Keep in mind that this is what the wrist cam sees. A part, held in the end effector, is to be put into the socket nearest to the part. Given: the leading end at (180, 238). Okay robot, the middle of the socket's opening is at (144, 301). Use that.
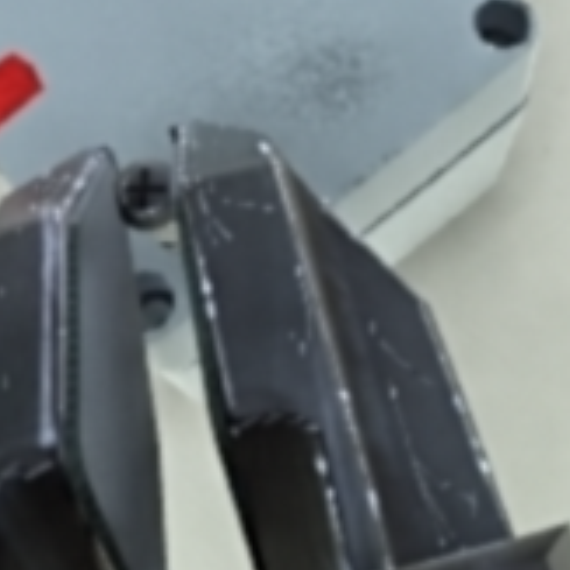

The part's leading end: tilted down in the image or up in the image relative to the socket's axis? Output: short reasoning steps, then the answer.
Leading end at (180, 238)
20 mm back along its center line: (151, 199)
If it were straight, that would be at (149, 181)
The difference has a component of 17.1 px down in the image
At about 9.47 px/mm, that's 17.1 / 9.47 = 1.8 mm
Its top leans asin(1.8 / 20) = 5° that way, so its leading end points up in the image
=> up

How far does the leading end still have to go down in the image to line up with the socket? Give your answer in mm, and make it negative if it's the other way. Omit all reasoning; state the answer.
3.2

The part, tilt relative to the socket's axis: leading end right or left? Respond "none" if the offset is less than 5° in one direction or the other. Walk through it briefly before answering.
Leading end at (180, 238)
20 mm back along its center line: (151, 199)
If it were straight, that would be at (149, 181)
The difference has a component of 1.8 px right
At about 9.91 px/mm, that's 1.8 / 9.91 = 0.2 mm
Its top leans asin(0.2 / 20) = 1° that way, so its leading end points left
=> none
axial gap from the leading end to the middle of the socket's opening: 16.3 mm
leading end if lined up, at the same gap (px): (118, 269)
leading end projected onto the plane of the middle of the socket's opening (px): (199, 273)
